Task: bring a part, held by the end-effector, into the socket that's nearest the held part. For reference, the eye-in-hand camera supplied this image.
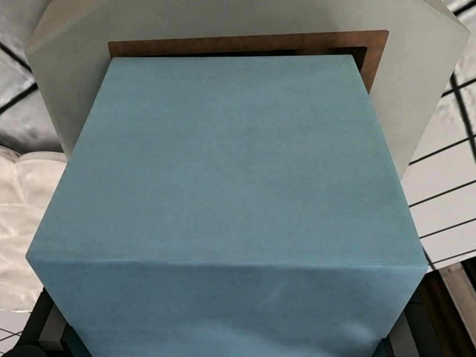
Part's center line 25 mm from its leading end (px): x=228, y=196

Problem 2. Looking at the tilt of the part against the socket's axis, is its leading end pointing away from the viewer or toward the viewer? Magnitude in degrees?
3 degrees away

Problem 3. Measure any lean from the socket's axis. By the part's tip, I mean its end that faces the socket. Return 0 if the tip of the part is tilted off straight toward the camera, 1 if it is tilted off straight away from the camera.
1

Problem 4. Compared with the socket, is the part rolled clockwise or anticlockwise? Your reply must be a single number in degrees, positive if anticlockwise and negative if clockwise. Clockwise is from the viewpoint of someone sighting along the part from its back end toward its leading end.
1

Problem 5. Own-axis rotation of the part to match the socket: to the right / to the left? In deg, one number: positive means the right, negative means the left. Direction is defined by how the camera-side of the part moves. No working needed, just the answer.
1

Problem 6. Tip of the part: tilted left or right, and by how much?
Right by 5°

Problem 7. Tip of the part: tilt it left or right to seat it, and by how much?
Left by 5°
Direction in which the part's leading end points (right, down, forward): [0.07, -0.71, 0.71]
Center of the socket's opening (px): x=243, y=139
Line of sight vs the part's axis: 41 degrees
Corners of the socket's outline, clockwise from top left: x=127, y=56, x=367, y=46, x=324, y=197, x=156, y=204

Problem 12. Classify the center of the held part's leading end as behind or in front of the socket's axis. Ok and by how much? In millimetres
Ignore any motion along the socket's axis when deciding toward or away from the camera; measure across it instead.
3.6 mm in front

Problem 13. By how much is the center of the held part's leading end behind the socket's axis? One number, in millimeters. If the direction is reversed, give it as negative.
-3.6

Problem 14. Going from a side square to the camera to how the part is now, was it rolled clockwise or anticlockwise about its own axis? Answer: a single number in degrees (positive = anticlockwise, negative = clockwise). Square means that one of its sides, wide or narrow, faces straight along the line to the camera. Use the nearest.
2
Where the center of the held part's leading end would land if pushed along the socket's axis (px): x=229, y=133
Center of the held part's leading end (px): x=230, y=144

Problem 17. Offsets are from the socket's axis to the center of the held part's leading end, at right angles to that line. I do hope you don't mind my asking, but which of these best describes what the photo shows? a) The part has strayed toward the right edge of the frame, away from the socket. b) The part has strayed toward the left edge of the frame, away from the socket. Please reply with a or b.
b
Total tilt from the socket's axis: 6 degrees
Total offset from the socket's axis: 6.1 mm
